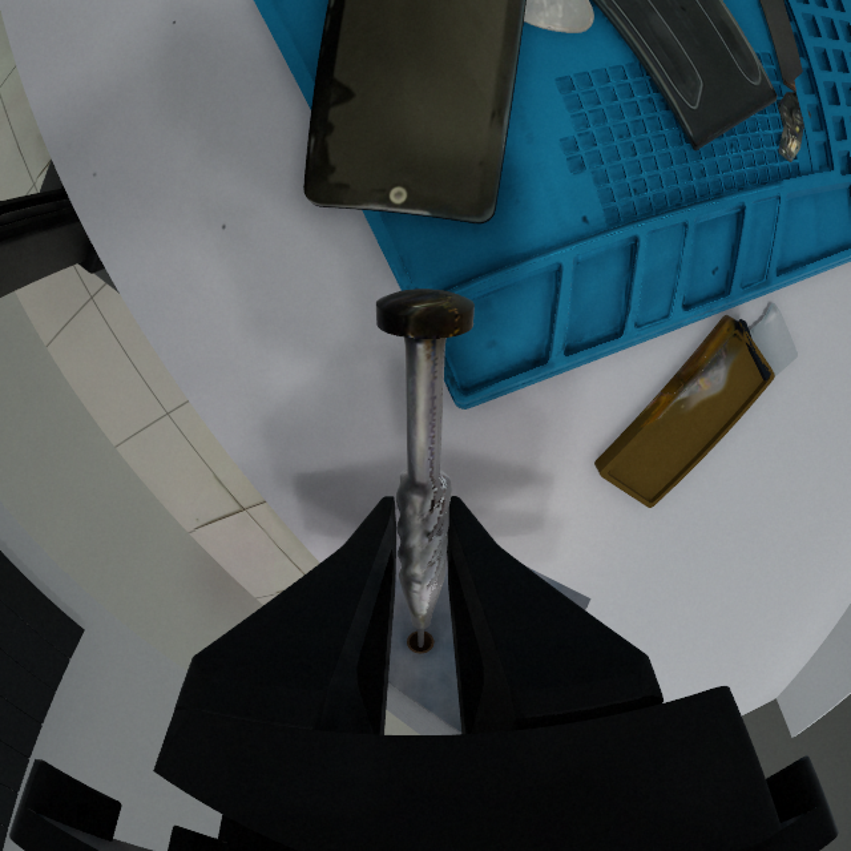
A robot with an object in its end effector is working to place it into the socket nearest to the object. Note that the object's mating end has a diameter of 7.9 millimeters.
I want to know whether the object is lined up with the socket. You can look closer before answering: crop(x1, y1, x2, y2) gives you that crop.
crop(360, 580, 500, 720)
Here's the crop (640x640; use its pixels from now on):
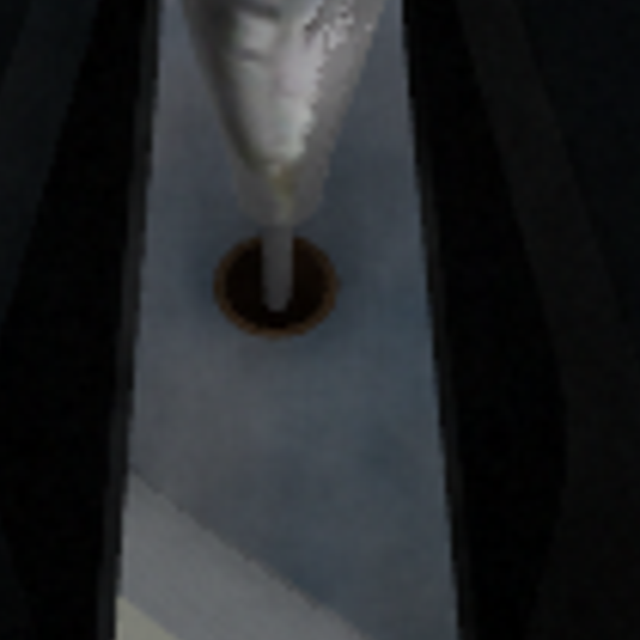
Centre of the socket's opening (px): (275, 285)
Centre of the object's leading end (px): (277, 300)
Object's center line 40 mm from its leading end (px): (279, 28)
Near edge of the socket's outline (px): (275, 328)
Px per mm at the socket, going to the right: 11.9
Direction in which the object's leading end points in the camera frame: [-0.01, 0.85, 0.53]
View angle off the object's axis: 28.0°
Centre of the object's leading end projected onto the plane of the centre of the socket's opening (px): (277, 303)
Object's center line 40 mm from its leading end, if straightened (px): (278, 28)
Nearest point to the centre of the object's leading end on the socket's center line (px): (275, 281)
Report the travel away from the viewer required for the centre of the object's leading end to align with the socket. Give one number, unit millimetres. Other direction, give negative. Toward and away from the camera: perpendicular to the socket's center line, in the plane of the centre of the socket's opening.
2
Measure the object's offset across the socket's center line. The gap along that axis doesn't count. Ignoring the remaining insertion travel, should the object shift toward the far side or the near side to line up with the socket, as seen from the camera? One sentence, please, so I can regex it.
It should shift toward the far side.
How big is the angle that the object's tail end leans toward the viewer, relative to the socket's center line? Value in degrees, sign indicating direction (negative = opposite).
0.1
